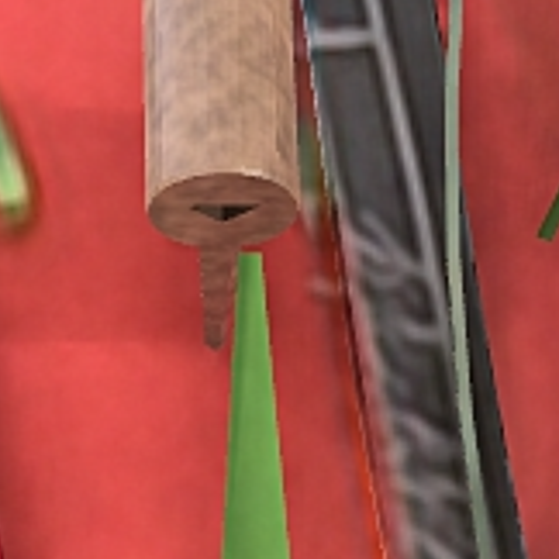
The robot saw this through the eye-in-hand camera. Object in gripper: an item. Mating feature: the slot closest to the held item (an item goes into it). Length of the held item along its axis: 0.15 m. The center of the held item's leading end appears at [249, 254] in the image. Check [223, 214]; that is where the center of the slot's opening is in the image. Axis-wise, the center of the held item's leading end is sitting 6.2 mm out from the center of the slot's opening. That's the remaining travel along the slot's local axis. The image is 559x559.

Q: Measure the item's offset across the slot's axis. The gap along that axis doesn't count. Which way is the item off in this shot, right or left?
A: It's off to the right.
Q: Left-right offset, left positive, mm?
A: -2 mm
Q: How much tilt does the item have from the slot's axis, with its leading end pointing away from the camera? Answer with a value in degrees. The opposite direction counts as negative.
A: -5
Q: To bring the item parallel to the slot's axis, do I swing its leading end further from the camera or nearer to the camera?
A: Further
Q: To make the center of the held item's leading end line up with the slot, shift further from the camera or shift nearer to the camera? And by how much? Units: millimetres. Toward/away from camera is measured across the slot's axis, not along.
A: Further, 4 mm
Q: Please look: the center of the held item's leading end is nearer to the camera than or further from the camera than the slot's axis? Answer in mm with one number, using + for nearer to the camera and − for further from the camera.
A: 4
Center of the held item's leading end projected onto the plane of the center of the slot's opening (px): [247, 192]
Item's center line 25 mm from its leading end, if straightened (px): [257, 518]
